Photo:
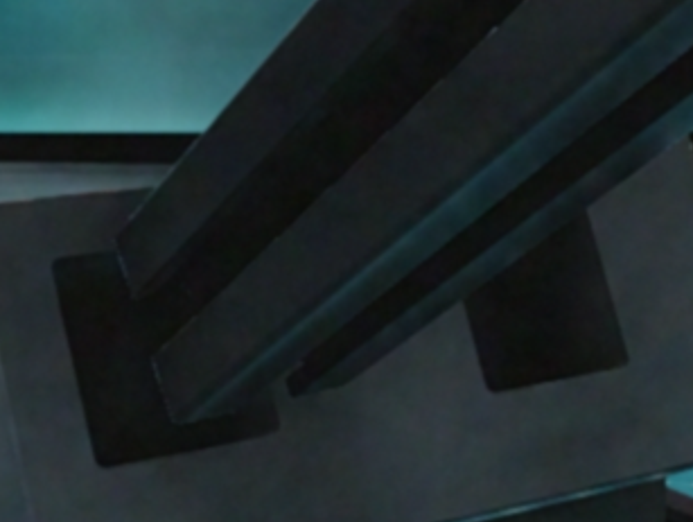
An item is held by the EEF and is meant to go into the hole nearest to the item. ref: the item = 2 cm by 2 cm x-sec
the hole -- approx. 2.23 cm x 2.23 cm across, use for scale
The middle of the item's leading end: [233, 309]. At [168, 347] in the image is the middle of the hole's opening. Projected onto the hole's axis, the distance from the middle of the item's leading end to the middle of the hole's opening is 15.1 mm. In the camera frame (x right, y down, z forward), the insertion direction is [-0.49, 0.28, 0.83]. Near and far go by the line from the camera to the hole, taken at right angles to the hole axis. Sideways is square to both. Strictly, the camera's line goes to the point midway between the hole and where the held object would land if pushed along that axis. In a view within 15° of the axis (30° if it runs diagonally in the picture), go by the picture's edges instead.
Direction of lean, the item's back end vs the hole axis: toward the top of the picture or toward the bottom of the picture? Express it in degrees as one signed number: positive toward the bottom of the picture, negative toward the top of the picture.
-7
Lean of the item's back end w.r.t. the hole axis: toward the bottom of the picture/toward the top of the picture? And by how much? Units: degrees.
7° up
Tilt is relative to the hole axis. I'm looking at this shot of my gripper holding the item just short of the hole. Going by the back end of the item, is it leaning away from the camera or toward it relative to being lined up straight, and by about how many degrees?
Toward the camera, 2°
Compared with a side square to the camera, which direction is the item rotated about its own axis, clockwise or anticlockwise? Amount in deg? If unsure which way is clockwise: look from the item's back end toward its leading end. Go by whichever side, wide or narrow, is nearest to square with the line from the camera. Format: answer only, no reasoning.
28° clockwise
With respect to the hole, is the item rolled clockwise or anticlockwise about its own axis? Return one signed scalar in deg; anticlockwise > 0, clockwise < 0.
2
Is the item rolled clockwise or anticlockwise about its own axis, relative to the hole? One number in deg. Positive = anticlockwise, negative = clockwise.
2
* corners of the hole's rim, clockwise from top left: [49, 258], [233, 235], [282, 433], [96, 469]
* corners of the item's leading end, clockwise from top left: [111, 233], [288, 202], [351, 384], [173, 426]
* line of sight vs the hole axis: 29°
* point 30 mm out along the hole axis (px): [309, 270]
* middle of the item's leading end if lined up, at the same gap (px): [234, 311]
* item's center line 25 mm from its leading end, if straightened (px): [365, 237]
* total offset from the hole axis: 0 mm
